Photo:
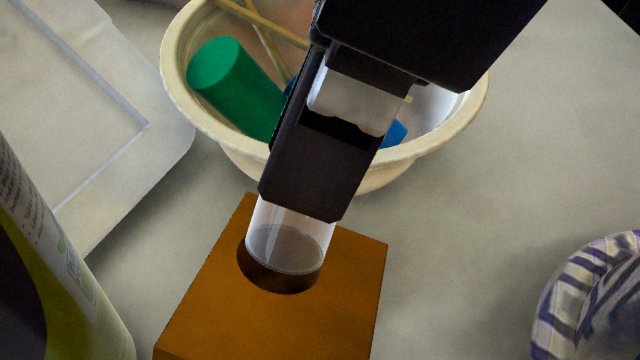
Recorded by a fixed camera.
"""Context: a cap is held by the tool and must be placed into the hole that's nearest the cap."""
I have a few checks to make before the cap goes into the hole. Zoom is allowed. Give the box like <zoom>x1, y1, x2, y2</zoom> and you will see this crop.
<zoom>180, 190, 350, 360</zoom>
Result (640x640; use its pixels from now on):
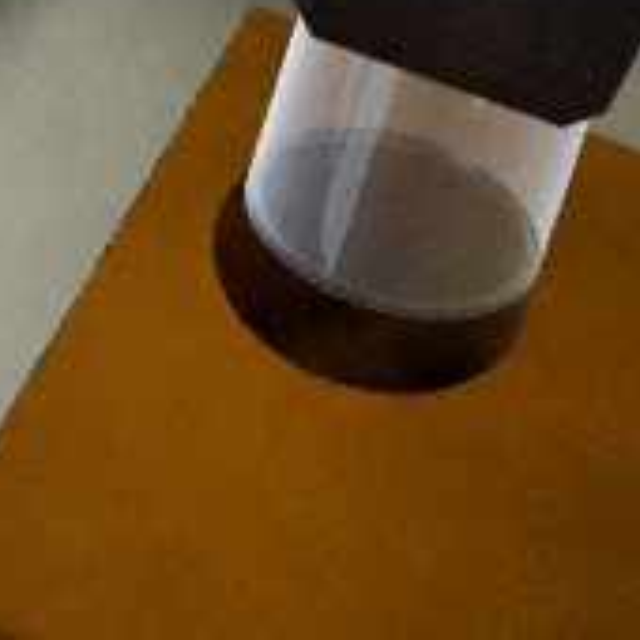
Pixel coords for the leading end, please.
(395, 218)
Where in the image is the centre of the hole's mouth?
(376, 259)
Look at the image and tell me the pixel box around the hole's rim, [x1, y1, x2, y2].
[212, 140, 533, 392]
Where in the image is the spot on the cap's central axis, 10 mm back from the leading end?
(430, 109)
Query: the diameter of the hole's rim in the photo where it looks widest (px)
328 px
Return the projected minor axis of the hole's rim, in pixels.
243 px
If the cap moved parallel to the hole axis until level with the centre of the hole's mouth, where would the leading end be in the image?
(388, 238)
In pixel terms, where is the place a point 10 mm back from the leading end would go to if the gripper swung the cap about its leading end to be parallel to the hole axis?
(427, 125)
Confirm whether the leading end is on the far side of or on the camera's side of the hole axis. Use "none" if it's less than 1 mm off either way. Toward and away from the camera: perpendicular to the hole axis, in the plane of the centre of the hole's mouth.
far side
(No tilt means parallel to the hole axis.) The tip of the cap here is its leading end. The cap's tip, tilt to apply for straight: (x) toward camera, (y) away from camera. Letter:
y
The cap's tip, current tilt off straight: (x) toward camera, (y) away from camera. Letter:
x
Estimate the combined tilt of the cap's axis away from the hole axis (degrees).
11°
